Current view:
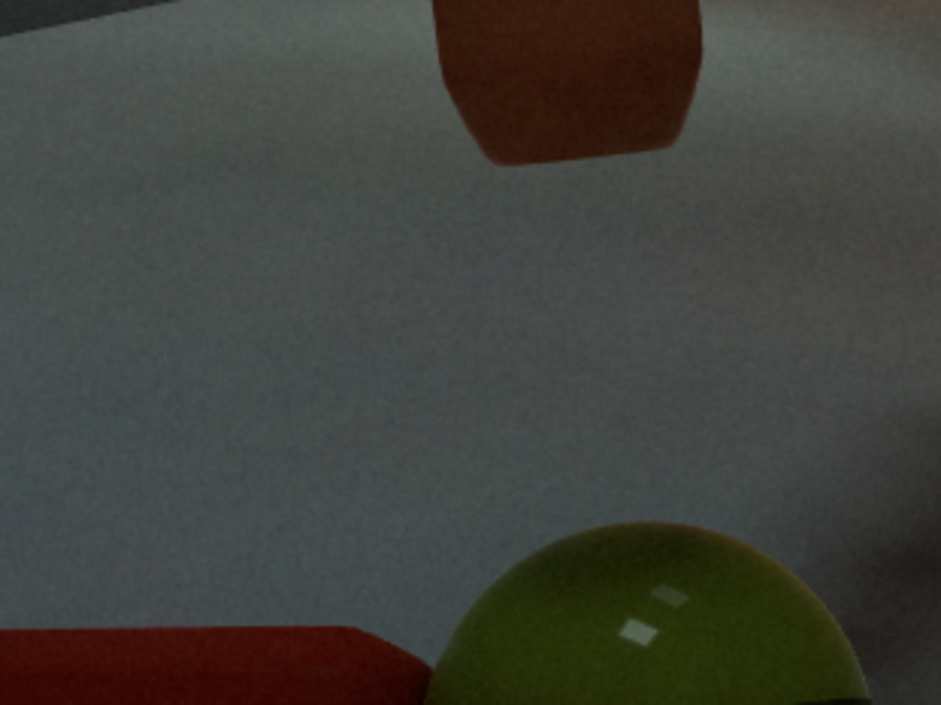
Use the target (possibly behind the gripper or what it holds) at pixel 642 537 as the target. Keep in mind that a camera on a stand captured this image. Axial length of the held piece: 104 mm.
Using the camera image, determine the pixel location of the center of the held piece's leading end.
[628, 538]
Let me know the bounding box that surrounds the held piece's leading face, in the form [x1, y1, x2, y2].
[473, 500, 787, 582]
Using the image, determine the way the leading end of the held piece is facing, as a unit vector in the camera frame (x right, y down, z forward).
[0.11, 0.98, 0.14]
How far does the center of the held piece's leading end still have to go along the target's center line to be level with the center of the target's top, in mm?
3.1 mm
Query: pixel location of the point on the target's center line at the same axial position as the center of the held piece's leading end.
[640, 497]
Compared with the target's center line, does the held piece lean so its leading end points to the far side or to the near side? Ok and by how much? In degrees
Near side, 12°
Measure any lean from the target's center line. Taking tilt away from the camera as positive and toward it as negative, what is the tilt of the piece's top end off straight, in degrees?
+12°
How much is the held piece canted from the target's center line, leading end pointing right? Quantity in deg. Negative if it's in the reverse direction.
5
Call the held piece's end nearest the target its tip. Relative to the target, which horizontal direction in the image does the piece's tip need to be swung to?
Left
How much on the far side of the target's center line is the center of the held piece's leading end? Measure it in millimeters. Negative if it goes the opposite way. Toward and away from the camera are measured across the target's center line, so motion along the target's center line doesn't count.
-8.2
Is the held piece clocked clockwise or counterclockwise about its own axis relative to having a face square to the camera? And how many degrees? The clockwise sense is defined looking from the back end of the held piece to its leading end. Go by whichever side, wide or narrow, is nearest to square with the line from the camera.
0°
